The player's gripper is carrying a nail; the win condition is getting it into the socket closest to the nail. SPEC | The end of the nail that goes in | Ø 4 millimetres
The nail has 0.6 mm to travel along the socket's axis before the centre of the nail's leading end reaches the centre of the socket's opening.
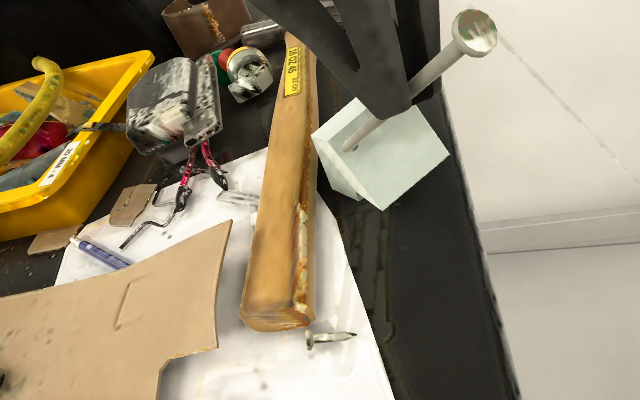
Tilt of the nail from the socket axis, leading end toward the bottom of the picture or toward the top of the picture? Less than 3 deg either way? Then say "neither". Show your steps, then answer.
Leading end at (342, 151)
50 mm back along its center line: (394, 104)
If it were straight, that would be at (380, 166)
The difference has a component of 61.5 px toward the top of the picture
At about 3.54 px/mm, that's 61.5 / 3.54 = 17.4 mm
Its rear end leans asin(17.4 / 50) = 20° that way, so its leading end points toward the bottom of the picture
Final answer: Down
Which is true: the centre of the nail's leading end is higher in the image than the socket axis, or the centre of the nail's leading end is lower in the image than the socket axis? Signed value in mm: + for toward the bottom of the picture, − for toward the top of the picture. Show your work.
Leading end at (342, 151), socket at (351, 144)
Gap along the axis ≈ 0.6 mm
Pushed straight in, it lands at (341, 150)
Its miss has a component of 6.6 px toward the bottom of the picture
Scale that way ≈ 2.45 px/mm
Offset = 6.6 / 2.45 = 2.7 mm
Final answer: 2.7
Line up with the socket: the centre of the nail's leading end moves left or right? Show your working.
Leading end at (342, 151), socket at (351, 144)
Gap along the axis ≈ 0.6 mm
Pushed straight in, it lands at (341, 150)
Its miss has a component of 9.5 px left
Scale that way ≈ 2.38 px/mm
Offset = 9.5 / 2.38 = 4.0 mm
Final answer: Right
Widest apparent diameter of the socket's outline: 15 px
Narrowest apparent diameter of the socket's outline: 14 px
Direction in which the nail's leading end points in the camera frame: [-0.25, 0.15, 0.96]
